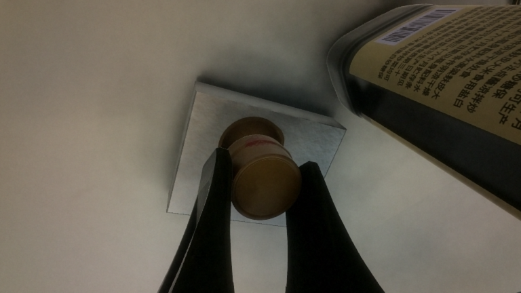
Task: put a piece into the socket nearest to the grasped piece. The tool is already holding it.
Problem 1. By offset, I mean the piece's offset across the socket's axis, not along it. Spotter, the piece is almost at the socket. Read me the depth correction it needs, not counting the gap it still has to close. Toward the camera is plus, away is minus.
-4.7 mm

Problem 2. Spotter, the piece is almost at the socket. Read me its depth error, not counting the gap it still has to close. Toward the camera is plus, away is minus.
+4.7 mm

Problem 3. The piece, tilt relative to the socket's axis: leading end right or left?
Left

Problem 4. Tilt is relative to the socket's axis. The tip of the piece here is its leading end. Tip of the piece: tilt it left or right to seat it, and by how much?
Right by 5°
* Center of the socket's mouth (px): [251, 148]
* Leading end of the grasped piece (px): [253, 166]
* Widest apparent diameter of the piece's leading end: 70 px
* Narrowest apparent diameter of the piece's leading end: 59 px
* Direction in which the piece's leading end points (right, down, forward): [-0.29, -0.37, 0.88]
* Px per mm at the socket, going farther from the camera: 1.5
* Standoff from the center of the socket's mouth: 26.7 mm
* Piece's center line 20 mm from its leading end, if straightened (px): [262, 188]
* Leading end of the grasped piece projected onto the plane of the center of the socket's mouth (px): [244, 143]
